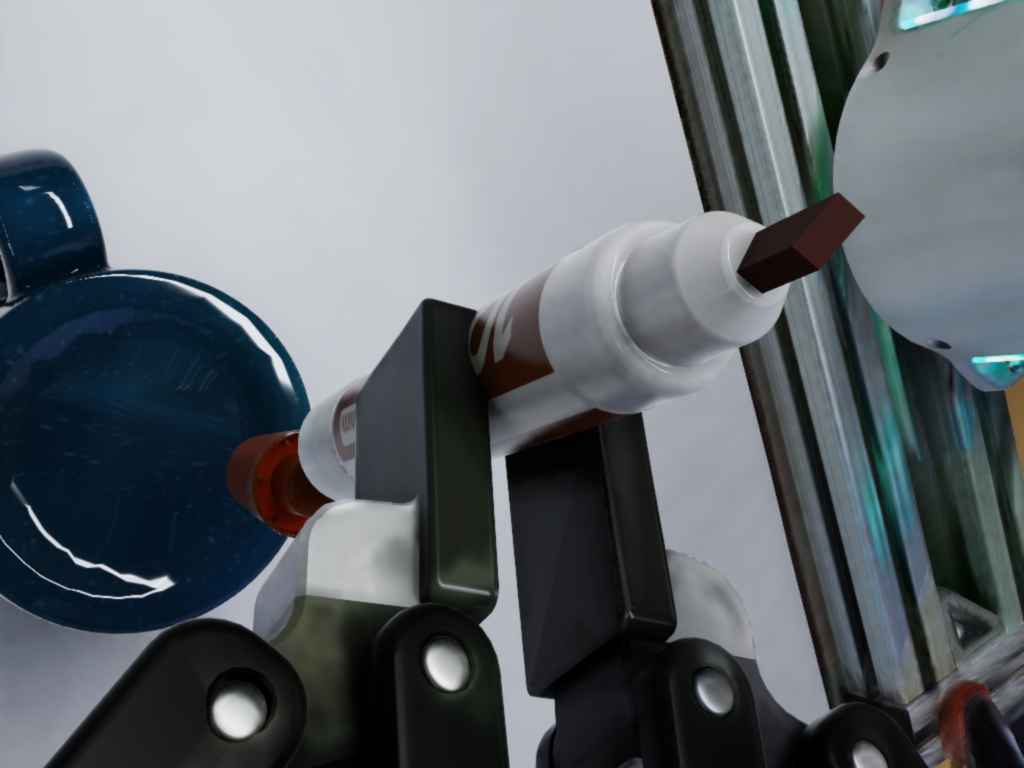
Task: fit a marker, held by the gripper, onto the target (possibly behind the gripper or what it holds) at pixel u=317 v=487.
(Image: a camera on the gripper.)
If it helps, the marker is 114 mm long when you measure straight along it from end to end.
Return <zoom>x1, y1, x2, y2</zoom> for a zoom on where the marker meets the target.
<zoom>200, 350, 470, 620</zoom>
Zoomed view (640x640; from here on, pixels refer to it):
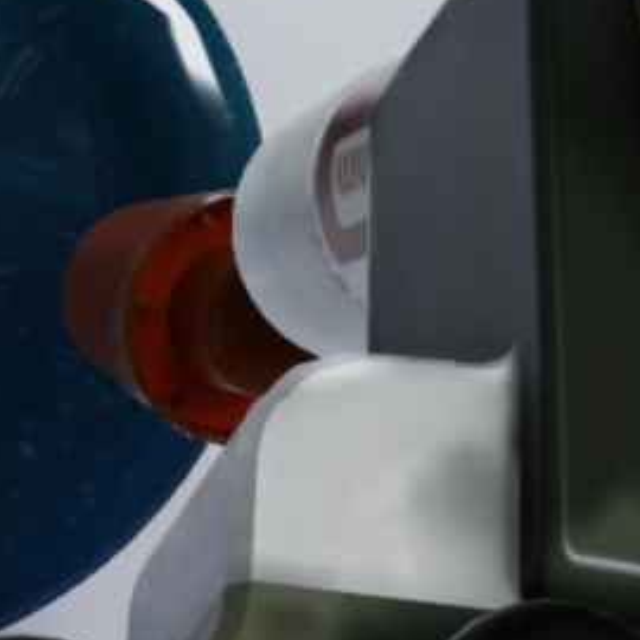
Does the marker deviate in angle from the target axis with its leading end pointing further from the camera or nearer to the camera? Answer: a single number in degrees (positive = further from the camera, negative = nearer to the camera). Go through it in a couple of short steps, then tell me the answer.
Leading end at [359, 232]
10 mm back along its center line: [409, 209]
If it were straight, that would be at [420, 242]
The difference has a component of 15.4 px nearer to the camera
At about 14.08 px/mm, that's 15.4 / 14.08 = 1.1 mm
Its tail end leans asin(1.1 / 10) = 6° that way, so its leading end points further from the camera
So: 6
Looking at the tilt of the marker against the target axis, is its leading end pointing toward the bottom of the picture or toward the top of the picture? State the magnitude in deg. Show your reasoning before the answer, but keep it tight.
Leading end at [359, 232]
10 mm back along its center line: [409, 209]
If it were straight, that would be at [420, 242]
The difference has a component of 29.7 px toward the top of the picture
At about 15.42 px/mm, that's 29.7 / 15.42 = 1.9 mm
Its tail end leans asin(1.9 / 10) = 11° that way, so its leading end points toward the bottom of the picture
So: Down, 11°
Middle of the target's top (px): [278, 325]
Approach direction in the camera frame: [-0.51, -0.02, 0.86]
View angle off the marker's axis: 21°
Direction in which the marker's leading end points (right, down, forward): [-0.45, 0.20, 0.87]
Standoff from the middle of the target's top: 10.8 mm
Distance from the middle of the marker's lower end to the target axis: 7.4 mm
